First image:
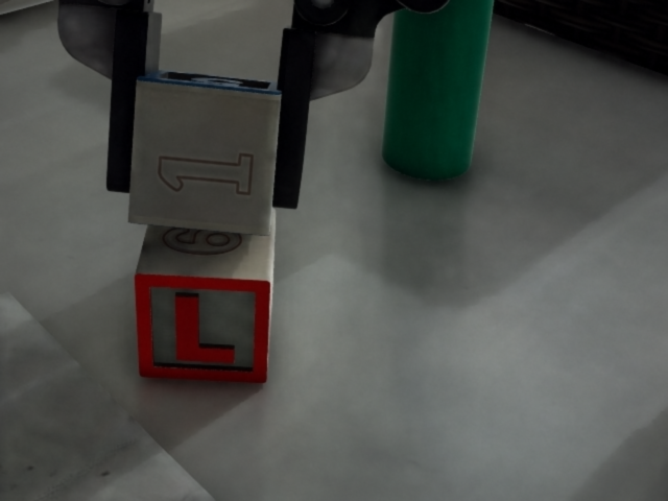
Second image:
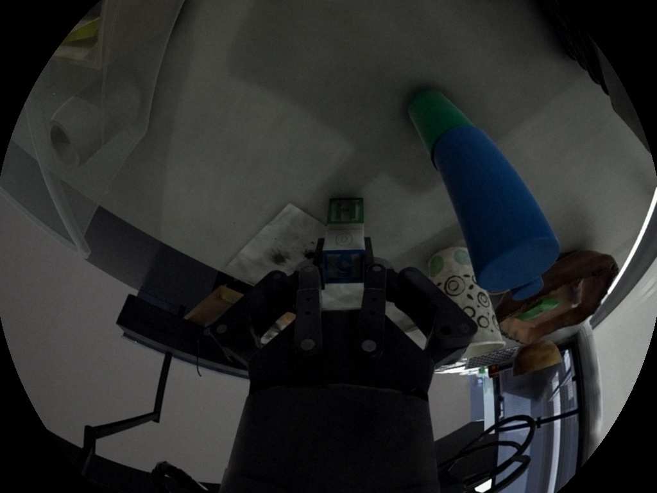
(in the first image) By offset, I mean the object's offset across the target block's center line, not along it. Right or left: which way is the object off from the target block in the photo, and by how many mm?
Left, 0.9 mm
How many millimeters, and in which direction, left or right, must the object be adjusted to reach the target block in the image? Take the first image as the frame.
0.9 mm, right
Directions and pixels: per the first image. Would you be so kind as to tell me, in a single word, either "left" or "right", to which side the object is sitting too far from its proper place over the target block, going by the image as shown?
left
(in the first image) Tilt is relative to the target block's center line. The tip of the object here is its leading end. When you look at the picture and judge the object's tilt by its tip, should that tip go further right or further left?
The tip should go further right.
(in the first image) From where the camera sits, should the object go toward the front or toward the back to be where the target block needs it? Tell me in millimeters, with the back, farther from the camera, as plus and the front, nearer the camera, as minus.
+3.3 mm
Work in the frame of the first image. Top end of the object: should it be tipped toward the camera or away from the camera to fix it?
toward
